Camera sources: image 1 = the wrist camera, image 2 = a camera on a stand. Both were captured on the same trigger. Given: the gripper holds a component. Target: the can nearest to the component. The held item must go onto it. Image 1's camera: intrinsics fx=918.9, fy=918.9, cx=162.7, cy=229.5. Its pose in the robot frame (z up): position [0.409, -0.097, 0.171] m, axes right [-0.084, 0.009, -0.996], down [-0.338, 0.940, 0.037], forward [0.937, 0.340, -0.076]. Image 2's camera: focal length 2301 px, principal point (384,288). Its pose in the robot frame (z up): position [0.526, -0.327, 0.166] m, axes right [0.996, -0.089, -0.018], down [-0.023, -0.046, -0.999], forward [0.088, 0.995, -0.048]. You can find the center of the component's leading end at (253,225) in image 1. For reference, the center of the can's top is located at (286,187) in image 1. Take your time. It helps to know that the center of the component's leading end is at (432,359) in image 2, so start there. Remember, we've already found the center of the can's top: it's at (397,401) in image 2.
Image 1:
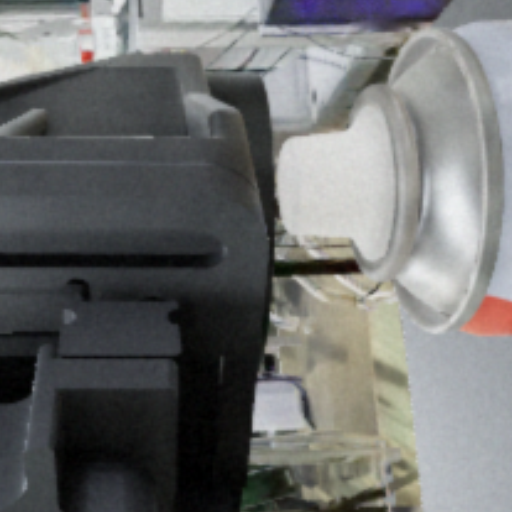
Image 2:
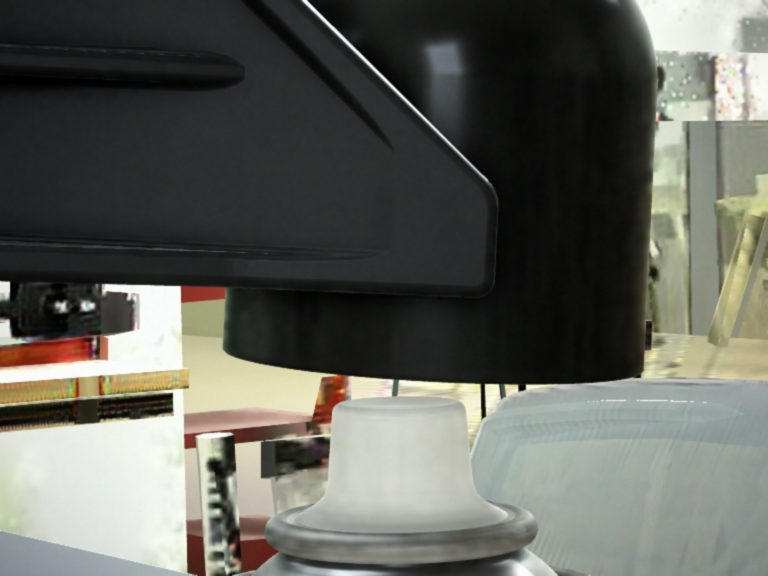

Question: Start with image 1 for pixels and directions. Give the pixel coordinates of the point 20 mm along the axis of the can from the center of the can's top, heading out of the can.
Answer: (165,191)
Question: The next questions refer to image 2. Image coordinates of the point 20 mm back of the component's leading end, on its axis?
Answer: (440,198)
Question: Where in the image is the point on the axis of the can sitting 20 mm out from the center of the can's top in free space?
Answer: (394,235)
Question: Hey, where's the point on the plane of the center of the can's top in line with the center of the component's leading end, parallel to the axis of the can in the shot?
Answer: (433,394)
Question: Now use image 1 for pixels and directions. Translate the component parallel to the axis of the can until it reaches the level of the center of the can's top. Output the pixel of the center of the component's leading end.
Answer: (278,224)
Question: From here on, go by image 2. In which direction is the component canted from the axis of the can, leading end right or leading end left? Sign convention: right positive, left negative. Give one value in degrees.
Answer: -4
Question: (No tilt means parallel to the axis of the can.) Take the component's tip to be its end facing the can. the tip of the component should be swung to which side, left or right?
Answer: right
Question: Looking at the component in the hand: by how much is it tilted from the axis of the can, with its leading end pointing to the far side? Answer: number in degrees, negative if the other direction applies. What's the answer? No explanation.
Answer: 1
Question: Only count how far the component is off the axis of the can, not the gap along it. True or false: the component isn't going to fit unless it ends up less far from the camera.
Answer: True
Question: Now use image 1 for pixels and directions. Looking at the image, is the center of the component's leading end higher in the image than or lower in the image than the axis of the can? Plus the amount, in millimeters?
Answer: 6 mm lower
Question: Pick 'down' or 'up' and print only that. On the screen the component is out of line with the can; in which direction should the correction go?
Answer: up
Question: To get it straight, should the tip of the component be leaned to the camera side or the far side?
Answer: Lean it 3° to the far side.
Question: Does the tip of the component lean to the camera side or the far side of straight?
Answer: It leans to the camera side, by 3°.
